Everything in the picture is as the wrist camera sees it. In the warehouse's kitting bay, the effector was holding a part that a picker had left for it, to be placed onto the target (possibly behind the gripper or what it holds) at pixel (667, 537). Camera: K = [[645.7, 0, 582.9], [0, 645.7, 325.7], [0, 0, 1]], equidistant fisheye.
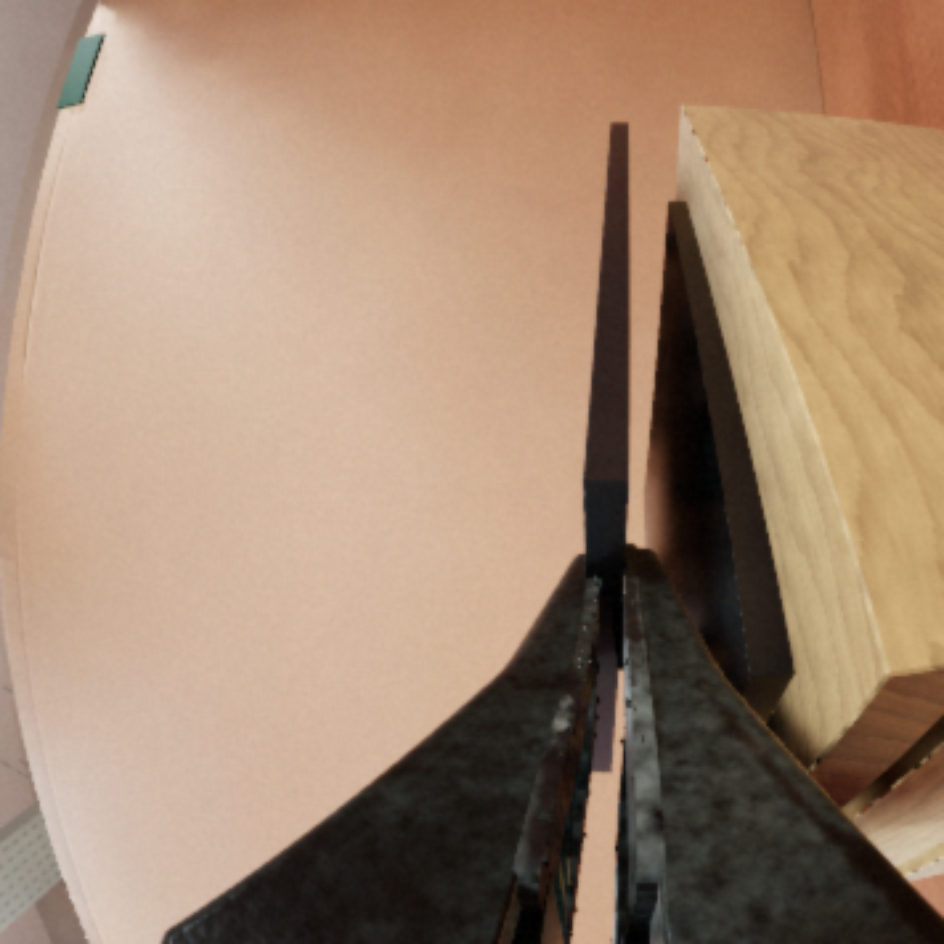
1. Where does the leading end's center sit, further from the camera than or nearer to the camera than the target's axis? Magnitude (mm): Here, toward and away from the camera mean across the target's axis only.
Can't tell exactly from this view: somewhere between 0.0 mm and 20.0 mm further. A closer look or another angle would help.
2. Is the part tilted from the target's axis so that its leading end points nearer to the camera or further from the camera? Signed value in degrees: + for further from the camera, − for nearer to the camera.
-2
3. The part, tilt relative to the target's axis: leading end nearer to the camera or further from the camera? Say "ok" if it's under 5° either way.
ok
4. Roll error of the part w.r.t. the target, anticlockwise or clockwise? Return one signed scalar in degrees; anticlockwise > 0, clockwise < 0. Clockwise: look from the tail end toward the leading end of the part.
-2
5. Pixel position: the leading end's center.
(624, 434)
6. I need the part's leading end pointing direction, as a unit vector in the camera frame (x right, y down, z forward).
[1.00, 0.02, -0.06]
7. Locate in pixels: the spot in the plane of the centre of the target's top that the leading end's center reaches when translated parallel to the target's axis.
(667, 435)
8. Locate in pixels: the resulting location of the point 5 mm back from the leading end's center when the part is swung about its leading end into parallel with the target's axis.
(603, 433)
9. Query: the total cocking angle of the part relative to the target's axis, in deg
2°
